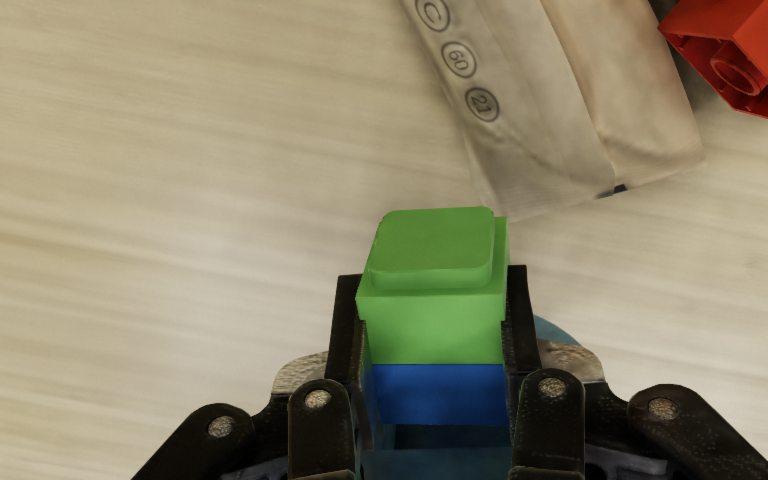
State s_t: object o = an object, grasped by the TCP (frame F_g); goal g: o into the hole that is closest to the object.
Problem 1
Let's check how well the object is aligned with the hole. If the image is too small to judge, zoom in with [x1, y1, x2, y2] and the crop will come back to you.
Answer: [280, 140, 580, 440]
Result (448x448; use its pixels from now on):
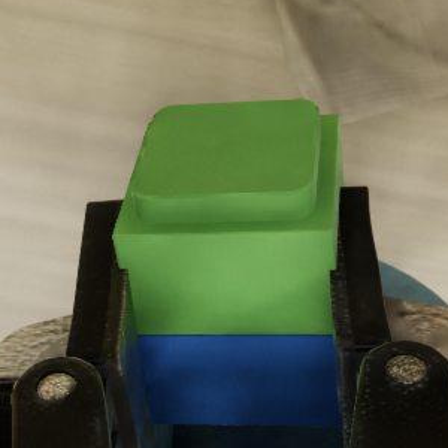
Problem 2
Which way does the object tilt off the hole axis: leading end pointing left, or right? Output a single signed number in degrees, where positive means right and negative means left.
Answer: +1
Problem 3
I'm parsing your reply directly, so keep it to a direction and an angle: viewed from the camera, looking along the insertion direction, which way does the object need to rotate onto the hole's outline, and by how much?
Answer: counterclockwise 4°
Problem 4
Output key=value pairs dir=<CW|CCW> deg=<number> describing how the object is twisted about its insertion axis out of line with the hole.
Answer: dir=CW deg=4
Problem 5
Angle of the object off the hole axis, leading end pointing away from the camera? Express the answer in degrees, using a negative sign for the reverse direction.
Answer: -2
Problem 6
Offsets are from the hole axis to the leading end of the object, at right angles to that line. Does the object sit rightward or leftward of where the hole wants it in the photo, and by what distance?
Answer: Rightward, 1.5 mm
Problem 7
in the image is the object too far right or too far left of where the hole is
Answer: too far right
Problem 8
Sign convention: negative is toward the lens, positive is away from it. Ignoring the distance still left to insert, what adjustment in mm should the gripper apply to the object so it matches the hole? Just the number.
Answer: -1.7
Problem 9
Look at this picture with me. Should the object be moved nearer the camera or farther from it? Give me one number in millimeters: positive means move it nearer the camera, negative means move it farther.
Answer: +1.7 mm
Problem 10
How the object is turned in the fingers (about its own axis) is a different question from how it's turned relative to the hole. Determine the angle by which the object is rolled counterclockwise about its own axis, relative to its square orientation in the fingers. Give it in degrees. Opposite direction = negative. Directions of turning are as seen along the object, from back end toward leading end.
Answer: -6
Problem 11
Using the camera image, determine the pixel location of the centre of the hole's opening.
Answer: (251, 385)
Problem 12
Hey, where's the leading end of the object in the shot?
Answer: (256, 357)
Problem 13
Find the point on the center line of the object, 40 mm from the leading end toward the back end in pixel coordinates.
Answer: (230, 161)
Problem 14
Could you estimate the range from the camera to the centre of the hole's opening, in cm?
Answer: 19.9 cm
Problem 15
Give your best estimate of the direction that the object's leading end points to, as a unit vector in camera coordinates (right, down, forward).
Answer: [0.15, 0.84, 0.52]
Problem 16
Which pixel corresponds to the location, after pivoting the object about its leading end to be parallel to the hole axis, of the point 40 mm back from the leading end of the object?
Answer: (234, 167)
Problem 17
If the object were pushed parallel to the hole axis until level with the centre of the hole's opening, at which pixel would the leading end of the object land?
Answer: (259, 377)
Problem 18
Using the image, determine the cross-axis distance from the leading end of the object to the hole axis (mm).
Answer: 2.3 mm
